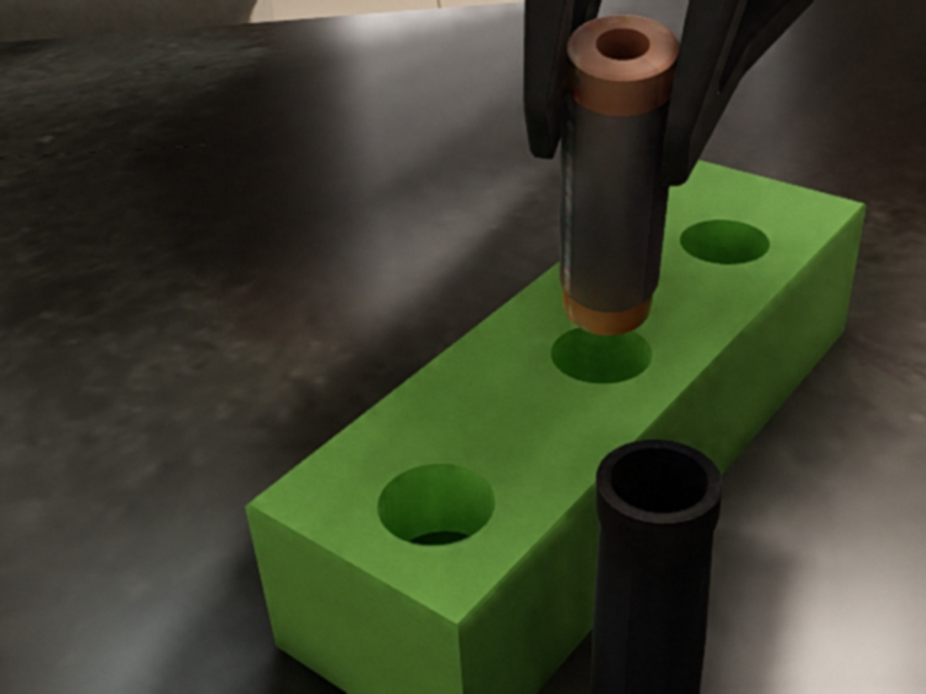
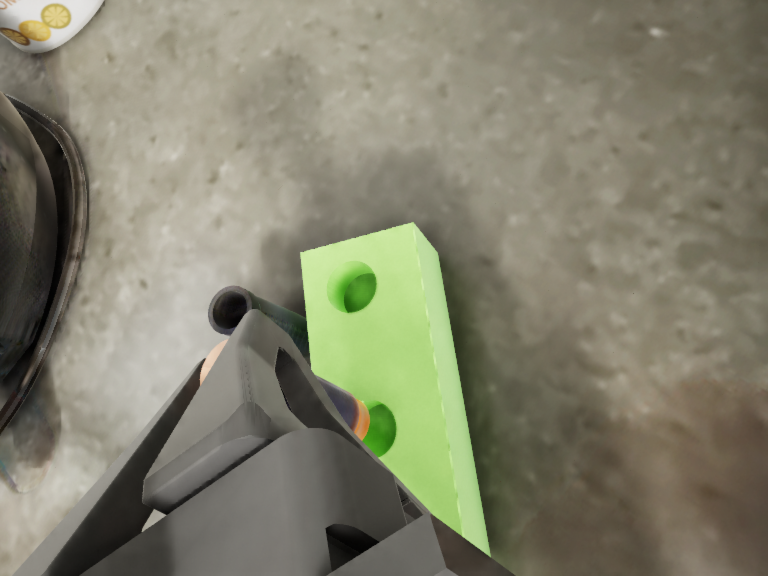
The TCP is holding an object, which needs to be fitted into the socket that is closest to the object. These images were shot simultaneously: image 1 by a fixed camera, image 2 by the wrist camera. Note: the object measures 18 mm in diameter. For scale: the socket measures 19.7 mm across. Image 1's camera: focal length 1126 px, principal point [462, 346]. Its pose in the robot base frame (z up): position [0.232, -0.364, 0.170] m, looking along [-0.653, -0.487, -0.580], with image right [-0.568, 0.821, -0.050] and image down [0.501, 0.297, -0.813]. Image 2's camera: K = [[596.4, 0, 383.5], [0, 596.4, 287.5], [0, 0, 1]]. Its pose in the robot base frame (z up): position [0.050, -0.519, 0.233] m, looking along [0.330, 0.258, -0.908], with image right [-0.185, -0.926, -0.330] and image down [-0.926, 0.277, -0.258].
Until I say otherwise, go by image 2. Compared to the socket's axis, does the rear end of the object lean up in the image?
Yes

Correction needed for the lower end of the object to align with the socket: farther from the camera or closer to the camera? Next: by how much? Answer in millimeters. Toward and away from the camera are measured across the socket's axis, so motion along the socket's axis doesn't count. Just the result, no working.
Closer, 2.2 mm

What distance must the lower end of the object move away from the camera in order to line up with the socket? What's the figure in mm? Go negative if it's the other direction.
-2.2

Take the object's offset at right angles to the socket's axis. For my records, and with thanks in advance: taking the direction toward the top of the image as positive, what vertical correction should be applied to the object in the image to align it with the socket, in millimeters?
-0.9 mm

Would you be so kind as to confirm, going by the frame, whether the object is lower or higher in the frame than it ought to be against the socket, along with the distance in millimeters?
Higher, 0.9 mm

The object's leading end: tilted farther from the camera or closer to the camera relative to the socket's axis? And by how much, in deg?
Closer, 12 deg

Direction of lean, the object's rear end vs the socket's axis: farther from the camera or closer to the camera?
Farther
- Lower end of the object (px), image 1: [607, 303]
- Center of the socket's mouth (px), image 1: [601, 353]
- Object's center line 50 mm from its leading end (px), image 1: [620, 85]
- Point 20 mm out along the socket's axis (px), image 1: [603, 265]
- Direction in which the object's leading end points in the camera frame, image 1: [0.06, 0.64, 0.77]
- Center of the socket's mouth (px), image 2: [368, 429]
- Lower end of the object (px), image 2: [348, 423]
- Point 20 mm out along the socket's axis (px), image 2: [345, 426]
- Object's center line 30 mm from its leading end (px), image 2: [291, 398]
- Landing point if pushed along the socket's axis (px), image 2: [363, 425]
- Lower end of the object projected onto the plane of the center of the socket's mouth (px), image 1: [605, 360]
